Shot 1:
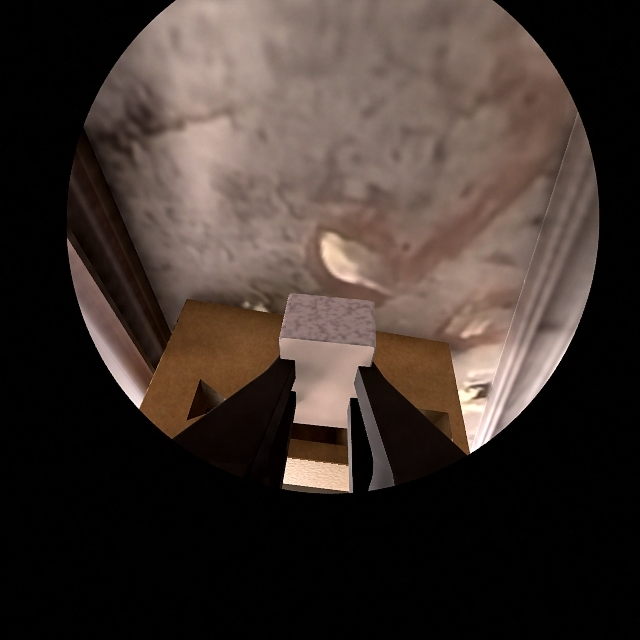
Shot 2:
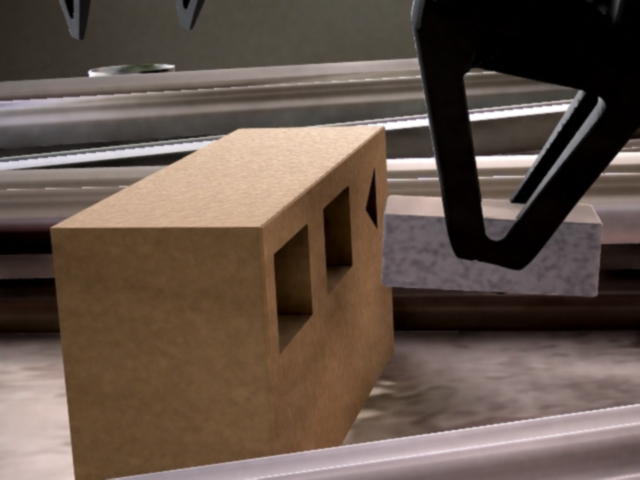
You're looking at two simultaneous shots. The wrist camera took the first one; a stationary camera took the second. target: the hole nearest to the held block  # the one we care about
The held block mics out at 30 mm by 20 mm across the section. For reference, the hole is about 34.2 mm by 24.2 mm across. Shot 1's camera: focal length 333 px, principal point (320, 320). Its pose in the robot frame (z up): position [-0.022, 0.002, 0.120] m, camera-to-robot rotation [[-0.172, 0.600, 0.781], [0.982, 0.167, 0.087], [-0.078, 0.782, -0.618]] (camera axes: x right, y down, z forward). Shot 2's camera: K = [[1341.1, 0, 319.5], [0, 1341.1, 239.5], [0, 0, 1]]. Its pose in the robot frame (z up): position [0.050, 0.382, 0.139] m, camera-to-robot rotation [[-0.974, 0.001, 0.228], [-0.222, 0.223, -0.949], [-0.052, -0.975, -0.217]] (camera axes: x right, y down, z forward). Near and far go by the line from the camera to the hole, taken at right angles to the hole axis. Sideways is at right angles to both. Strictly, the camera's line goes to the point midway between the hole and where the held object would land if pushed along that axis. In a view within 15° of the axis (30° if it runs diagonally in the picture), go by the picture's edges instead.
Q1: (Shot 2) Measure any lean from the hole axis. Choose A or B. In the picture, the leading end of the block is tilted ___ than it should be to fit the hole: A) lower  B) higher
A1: B
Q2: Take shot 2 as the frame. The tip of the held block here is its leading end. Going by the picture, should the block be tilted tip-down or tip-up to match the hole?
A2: tip-down
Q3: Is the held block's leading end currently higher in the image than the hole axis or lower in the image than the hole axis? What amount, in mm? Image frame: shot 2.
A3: 0.2 mm lower
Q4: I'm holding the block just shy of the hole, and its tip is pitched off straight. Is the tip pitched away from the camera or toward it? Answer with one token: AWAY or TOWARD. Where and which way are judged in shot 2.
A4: TOWARD
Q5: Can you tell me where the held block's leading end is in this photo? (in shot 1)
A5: (320, 405)
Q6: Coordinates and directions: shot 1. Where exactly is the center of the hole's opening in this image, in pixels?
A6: (316, 416)
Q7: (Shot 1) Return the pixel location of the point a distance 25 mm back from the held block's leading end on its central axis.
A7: (324, 374)
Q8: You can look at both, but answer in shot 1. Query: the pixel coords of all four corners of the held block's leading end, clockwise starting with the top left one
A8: (291, 382), (354, 389), (353, 429), (284, 422)
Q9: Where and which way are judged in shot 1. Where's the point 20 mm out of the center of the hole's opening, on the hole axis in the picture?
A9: (323, 399)
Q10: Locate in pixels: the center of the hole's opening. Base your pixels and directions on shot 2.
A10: (338, 238)
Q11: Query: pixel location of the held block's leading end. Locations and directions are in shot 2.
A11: (384, 239)
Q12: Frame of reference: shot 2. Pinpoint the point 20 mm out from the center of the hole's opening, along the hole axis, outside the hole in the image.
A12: (408, 238)
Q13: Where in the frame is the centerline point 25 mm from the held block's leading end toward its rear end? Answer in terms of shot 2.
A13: (474, 243)
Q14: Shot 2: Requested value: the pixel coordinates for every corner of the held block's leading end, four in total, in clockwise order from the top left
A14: (388, 194), (385, 262), (380, 286), (383, 214)
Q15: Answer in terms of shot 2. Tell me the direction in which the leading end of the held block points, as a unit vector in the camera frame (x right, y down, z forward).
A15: [-1.00, -0.05, 0.08]
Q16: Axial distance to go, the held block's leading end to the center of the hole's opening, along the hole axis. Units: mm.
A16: 13.2 mm
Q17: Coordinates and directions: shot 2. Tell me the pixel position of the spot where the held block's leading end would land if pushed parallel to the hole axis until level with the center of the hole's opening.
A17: (338, 239)
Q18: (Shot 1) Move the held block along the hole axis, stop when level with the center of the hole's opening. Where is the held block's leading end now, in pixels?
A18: (316, 416)
